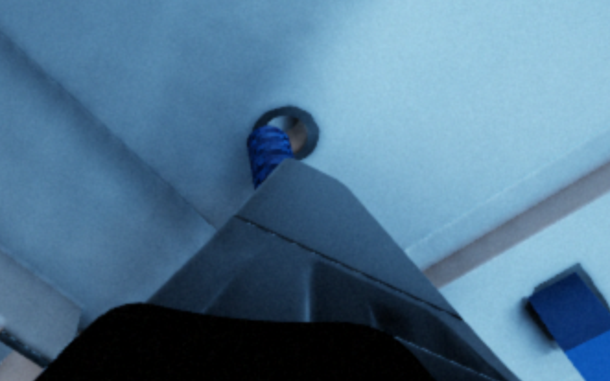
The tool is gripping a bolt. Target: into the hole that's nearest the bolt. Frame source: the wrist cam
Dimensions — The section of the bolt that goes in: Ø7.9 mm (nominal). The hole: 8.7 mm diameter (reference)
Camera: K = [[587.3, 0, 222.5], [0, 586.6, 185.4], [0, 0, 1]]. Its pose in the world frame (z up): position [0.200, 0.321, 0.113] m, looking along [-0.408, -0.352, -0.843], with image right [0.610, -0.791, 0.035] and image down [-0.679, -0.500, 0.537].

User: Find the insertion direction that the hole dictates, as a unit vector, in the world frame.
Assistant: [0.00, 0.00, -1.00]
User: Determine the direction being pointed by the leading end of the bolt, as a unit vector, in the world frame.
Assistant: [0.09, 0.12, -0.99]
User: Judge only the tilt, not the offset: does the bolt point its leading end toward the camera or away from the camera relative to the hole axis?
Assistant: Toward
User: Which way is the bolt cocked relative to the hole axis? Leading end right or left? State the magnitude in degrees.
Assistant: 0°
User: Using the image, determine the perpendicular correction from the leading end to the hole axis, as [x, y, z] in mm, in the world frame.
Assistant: [2.5, -2.1, 0.0]
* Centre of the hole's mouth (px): (284, 136)
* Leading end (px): (267, 142)
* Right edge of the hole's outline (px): (307, 131)
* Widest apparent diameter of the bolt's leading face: 43 px
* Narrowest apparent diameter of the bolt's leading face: 34 px
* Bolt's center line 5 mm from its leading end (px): (271, 159)
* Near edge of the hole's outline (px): (279, 116)
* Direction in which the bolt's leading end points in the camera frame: [-0.07, -0.65, 0.75]
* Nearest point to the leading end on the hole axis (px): (285, 139)
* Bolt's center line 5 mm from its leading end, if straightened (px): (270, 155)
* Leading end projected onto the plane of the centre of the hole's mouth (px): (267, 140)
